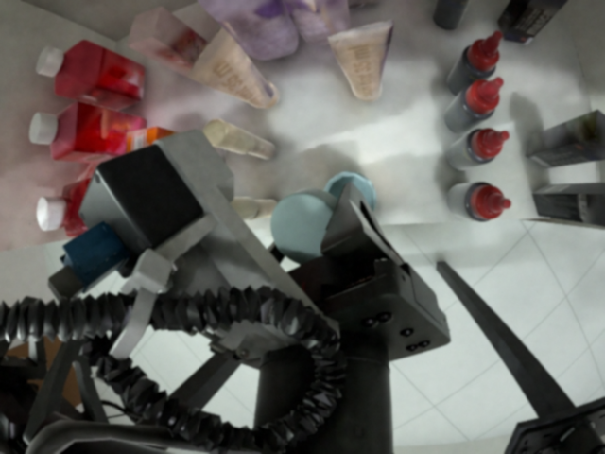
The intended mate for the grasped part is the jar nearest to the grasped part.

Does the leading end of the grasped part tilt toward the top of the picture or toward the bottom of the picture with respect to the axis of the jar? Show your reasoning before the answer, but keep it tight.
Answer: Leading end at (314, 223)
10 mm back along its center line: (307, 228)
If it were straight, that would be at (310, 224)
The difference has a component of 3.7 px toward the bottom of the picture
At about 1.81 px/mm, that's 3.7 / 1.81 = 2.0 mm
Its rear end leans asin(2.0 / 10) = 12° that way, so its leading end points toward the top of the picture
Final answer: Up
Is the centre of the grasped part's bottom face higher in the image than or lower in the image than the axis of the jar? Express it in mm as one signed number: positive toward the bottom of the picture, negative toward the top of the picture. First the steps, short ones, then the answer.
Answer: Leading end at (314, 223), jar at (347, 198)
Gap along the axis ≈ 34.3 mm
Pushed straight on, it lands at (324, 218)
Its miss has a component of 20.3 px toward the bottom of the picture
Scale that way ≈ 1.45 px/mm
Offset = 20.3 / 1.45 = 14.0 mm
Final answer: 14.0
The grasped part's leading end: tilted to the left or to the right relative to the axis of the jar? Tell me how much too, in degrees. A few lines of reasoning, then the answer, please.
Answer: Leading end at (314, 223)
10 mm back along its center line: (307, 228)
If it were straight, that would be at (310, 224)
The difference has a component of 3.1 px to the left
At about 1.77 px/mm, that's 3.1 / 1.77 = 1.8 mm
Its rear end leans asin(1.8 / 10) = 10° that way, so its leading end points to the right
Final answer: 10° right
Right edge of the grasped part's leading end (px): (349, 225)
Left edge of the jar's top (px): (322, 198)
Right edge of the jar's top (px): (374, 199)
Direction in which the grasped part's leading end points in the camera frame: [0.41, -0.30, 0.86]
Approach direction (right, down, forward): [0.24, -0.10, 0.96]
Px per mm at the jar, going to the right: 1.4
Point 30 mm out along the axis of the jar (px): (343, 199)
